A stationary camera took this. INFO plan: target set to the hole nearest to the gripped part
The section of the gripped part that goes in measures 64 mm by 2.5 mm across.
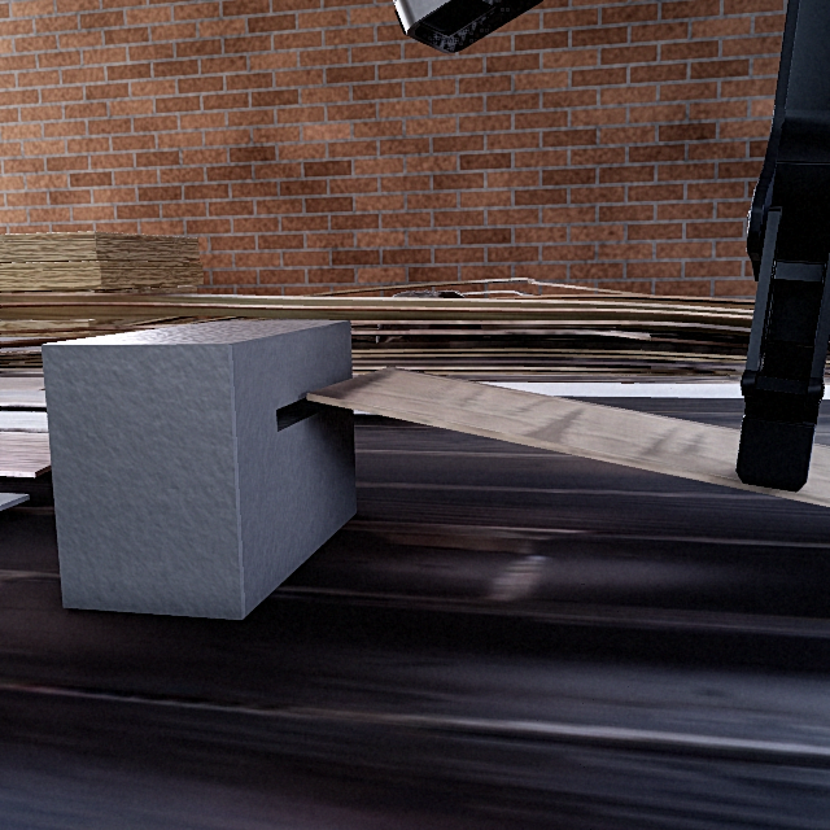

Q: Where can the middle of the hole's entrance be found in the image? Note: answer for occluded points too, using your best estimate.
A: [311, 405]
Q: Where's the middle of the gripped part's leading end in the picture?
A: [351, 381]
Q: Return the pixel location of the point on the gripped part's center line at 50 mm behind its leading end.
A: [478, 405]
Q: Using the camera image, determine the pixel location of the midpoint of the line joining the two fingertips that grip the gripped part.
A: [775, 456]
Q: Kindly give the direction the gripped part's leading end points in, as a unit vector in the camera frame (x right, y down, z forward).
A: [-0.91, -0.18, 0.38]
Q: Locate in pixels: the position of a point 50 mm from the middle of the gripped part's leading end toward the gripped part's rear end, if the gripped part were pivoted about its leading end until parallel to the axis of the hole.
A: [486, 382]
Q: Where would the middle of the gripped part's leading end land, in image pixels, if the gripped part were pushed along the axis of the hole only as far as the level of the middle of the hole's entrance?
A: [323, 381]
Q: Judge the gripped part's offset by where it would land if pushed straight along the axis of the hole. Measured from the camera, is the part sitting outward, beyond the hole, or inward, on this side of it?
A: Outward
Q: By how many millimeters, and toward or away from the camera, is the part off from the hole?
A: 12.6 mm away from the camera.
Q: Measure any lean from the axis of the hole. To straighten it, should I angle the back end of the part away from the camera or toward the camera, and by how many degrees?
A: Away from the camera, 10 degrees
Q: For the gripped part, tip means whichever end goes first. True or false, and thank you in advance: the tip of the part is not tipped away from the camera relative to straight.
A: False
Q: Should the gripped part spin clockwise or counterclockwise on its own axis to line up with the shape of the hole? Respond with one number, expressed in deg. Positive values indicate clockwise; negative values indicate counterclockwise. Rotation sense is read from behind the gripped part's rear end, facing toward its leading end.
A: +3
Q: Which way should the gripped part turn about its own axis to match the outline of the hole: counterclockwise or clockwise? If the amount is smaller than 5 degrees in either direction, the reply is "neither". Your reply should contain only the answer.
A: neither
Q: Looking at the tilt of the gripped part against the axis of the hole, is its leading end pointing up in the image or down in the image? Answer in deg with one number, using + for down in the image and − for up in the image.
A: -9
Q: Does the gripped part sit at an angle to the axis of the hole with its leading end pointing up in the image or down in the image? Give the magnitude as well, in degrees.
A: Up, 9 degrees
